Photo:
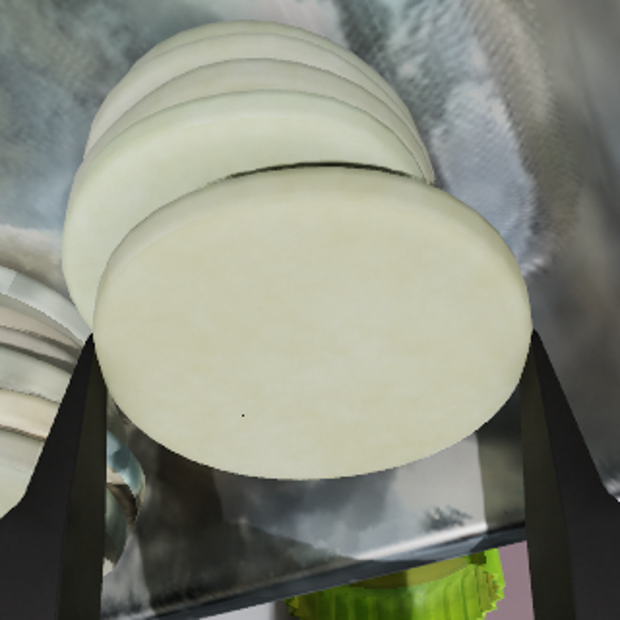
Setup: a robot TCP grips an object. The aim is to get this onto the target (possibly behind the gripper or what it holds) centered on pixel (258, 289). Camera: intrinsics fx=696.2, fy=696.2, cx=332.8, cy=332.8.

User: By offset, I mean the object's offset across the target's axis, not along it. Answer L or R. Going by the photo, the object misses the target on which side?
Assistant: R
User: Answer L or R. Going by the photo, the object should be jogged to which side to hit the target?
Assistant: L
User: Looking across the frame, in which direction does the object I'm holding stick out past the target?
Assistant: To the right.
